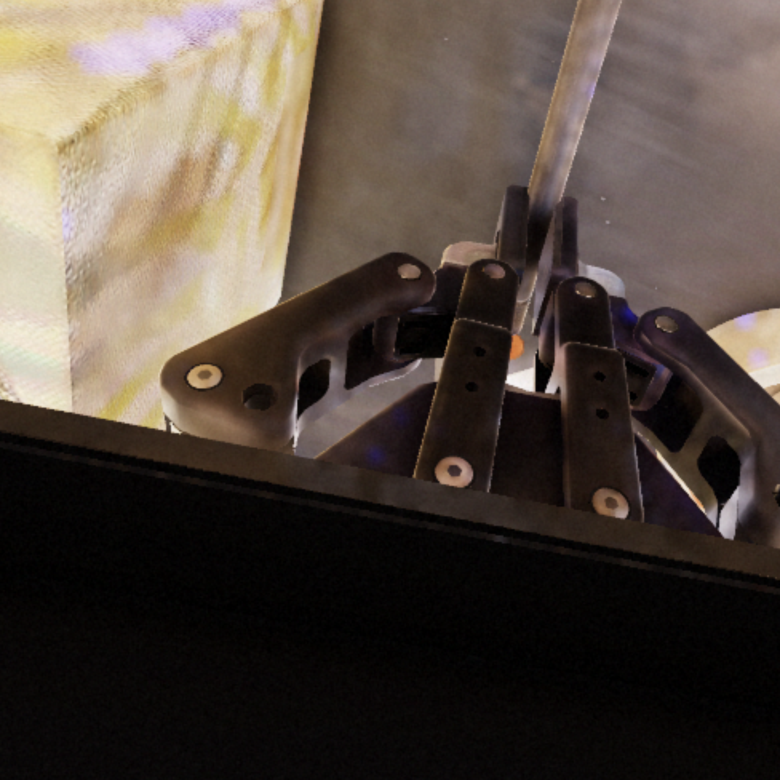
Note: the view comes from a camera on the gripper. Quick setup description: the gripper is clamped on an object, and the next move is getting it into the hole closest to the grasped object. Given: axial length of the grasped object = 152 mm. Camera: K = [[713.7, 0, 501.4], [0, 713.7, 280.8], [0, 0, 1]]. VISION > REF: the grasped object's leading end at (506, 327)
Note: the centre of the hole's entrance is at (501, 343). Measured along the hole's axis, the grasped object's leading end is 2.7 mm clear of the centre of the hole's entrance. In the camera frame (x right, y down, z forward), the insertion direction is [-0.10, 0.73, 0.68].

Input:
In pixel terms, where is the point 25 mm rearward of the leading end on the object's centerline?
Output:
(523, 266)

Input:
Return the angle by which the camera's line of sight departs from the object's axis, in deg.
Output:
47

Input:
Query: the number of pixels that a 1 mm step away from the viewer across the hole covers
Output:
2.4

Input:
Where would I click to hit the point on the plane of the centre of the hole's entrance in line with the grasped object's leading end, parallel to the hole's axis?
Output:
(505, 332)

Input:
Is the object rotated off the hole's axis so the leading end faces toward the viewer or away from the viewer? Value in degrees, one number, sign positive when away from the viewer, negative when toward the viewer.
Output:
-3

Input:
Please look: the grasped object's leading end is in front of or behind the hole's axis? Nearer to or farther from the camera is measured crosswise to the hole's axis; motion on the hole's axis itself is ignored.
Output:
behind

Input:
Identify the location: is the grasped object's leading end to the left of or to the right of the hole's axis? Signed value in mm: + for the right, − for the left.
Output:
0.6
